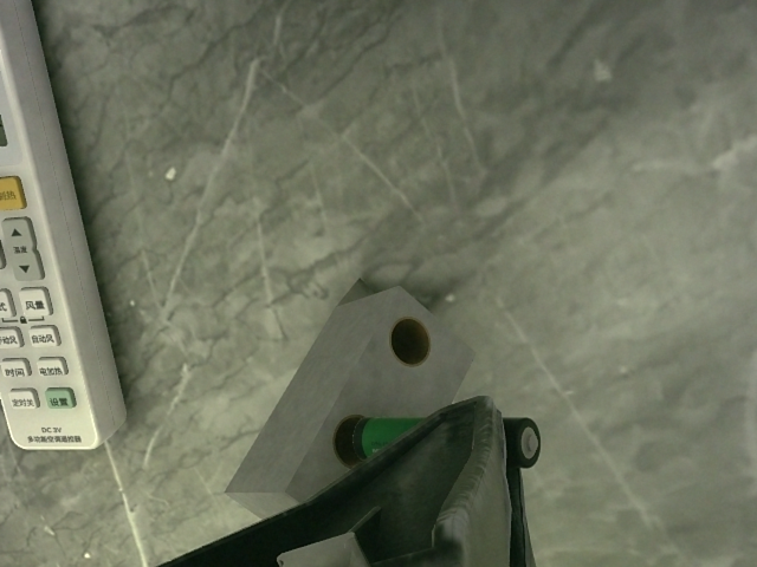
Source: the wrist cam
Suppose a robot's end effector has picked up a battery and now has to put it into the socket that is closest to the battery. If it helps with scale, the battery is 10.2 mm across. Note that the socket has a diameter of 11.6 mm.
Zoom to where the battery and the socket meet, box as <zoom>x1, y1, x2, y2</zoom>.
<zoom>300, 380, 420, 500</zoom>
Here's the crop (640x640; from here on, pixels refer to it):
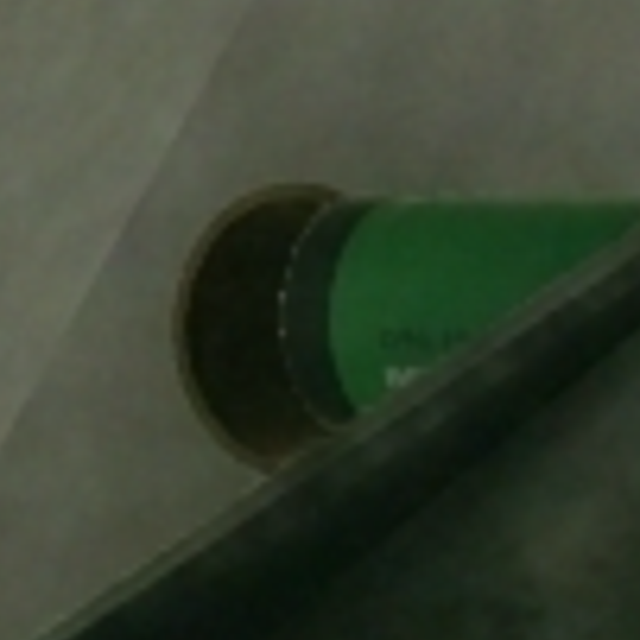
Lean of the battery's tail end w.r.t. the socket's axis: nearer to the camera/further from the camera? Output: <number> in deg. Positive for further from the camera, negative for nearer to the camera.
17
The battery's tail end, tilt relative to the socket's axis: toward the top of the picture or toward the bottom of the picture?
Down
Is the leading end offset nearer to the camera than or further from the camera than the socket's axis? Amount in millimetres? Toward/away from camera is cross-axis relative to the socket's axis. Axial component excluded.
0.4 mm nearer
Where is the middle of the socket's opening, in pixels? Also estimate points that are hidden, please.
x=300, y=330
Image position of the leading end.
x=346, y=314
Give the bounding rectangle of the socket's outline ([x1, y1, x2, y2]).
[185, 196, 411, 465]
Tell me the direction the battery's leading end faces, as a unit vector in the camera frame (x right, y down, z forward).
[-0.77, 0.09, 0.63]
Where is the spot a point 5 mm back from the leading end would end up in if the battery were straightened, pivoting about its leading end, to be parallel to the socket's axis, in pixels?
x=409, y=308
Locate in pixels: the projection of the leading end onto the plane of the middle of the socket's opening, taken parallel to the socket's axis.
x=291, y=319
